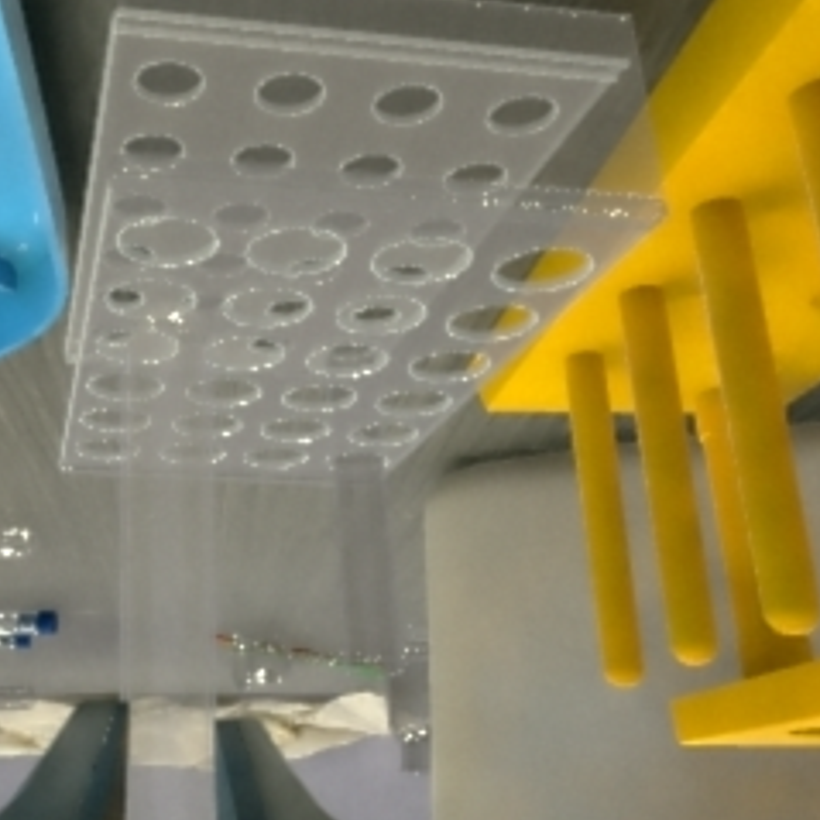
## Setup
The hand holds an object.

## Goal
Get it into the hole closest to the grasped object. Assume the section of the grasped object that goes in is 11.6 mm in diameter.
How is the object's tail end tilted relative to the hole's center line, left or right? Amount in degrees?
1° right

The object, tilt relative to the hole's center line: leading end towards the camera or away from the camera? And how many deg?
12° towards

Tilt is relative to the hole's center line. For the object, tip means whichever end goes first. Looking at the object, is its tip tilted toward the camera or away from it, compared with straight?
toward

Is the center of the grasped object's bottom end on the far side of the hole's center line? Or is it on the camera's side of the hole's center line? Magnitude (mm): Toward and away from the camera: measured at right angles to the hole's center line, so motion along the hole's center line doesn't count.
6.5 mm to the camera's side

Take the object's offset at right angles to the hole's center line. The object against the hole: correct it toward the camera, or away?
away
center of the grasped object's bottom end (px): [166, 301]
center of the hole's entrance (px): [167, 243]
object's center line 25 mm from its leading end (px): [167, 491]
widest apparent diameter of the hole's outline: 97 px
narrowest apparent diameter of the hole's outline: 46 px
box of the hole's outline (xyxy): [119, 219, 216, 266]
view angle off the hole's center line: 61°
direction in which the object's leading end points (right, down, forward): [-0.01, -0.98, 0.18]
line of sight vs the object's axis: 76°
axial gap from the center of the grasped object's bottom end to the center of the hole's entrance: 12.1 mm
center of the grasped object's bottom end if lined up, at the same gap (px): [166, 321]
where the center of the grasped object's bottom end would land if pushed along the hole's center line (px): [166, 220]
